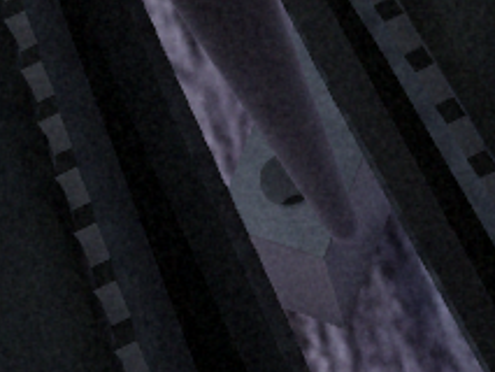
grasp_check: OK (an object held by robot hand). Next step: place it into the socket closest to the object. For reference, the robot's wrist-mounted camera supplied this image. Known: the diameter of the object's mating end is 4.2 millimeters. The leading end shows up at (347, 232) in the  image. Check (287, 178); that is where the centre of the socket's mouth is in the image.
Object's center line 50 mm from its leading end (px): (309, 159)
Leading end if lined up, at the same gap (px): (286, 177)
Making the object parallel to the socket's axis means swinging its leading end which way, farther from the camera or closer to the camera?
Closer
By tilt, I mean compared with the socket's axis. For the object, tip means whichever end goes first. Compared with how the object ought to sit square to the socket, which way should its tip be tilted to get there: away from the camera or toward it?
Toward it
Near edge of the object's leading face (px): (351, 247)
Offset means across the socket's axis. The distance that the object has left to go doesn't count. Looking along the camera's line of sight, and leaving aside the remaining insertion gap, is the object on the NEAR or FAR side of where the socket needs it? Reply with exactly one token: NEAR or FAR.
NEAR
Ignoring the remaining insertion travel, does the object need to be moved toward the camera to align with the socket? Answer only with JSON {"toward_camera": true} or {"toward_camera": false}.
{"toward_camera": false}
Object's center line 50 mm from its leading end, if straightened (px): (307, 82)
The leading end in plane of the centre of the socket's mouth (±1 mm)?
Yes
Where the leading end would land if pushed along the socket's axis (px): (347, 234)
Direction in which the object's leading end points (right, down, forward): [0.05, 0.21, 0.98]
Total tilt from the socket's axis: 9.3 deg
